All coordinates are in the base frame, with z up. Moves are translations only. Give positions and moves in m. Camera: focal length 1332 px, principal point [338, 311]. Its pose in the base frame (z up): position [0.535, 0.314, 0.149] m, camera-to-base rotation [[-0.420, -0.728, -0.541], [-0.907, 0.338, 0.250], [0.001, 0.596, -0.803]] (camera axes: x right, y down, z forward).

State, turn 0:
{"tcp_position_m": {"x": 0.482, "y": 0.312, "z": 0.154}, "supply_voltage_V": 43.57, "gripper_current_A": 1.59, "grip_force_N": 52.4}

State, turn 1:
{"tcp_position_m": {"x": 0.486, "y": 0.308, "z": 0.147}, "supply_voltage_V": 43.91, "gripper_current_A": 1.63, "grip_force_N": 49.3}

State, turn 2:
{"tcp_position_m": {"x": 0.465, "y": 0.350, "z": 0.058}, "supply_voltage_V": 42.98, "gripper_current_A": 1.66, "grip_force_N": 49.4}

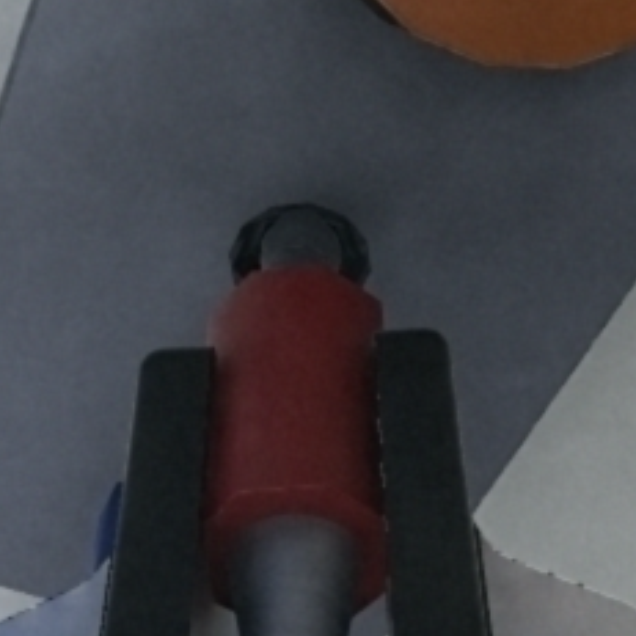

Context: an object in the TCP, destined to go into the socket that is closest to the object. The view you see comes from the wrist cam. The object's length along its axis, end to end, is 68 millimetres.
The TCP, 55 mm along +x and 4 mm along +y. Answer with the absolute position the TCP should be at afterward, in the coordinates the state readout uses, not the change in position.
{"x": 0.520, "y": 0.354, "z": 0.058}
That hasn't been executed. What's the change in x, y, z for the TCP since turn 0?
{"x": -0.017, "y": 0.038, "z": -0.096}
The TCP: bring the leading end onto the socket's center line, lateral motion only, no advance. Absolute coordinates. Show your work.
Now at {"x": 0.465, "y": 0.350, "z": 0.058}
Move by {"x": -0.005, "y": 0.003, "z": 0.000}
x: 0.465 - 0.005 = 0.460
y: 0.350 + 0.003 = 0.353
z: 0.058 + 0.000 = 0.058
Answer: {"x": 0.460, "y": 0.353, "z": 0.058}
